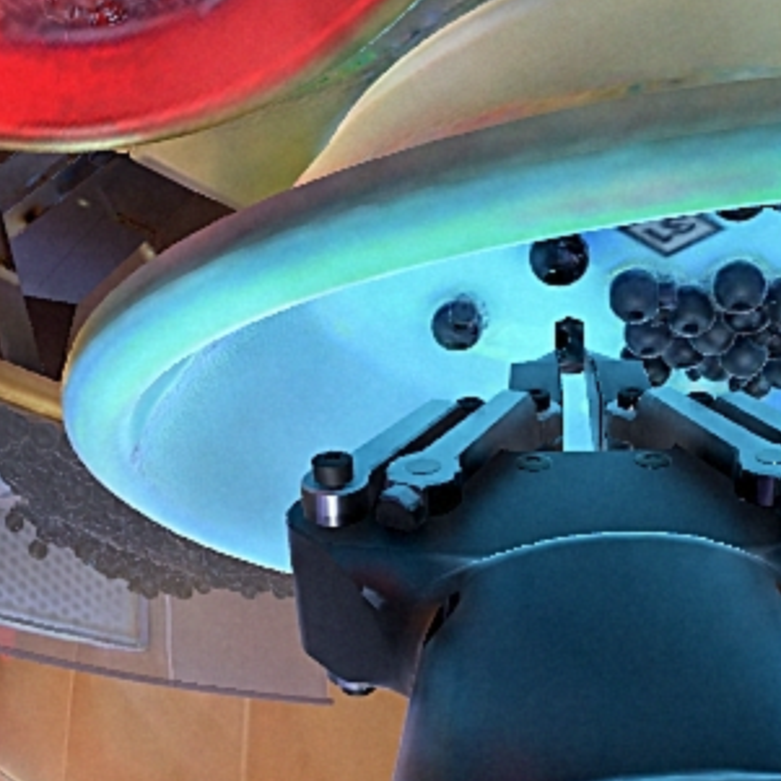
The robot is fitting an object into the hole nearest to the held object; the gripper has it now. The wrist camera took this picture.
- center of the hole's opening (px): [560, 277]
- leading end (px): [568, 318]
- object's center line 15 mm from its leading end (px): [570, 367]
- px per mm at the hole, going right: 3.4
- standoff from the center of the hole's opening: 15 mm
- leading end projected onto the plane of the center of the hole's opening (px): [566, 272]
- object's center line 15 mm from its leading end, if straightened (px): [570, 367]
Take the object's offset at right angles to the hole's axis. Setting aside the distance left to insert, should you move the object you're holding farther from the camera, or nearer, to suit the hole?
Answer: Farther
